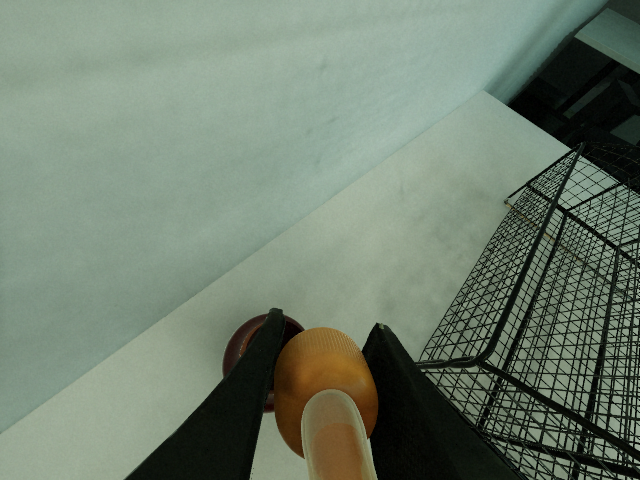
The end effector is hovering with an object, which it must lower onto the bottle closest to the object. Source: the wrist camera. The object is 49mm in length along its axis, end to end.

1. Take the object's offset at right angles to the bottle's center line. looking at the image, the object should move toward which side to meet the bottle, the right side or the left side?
the left side
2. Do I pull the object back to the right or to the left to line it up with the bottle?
left
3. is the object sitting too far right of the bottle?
yes
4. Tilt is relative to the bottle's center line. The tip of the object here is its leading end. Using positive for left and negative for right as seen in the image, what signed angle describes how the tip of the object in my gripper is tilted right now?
-5.4°
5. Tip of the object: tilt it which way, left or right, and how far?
5.4° to the left
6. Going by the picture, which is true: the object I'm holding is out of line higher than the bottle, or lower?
lower
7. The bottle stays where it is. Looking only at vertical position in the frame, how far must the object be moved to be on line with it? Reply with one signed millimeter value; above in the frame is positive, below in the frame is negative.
+6.7 mm
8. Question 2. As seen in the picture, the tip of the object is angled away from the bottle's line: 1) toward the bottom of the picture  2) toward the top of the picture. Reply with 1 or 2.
2
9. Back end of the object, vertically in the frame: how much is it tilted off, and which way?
27.1°, down
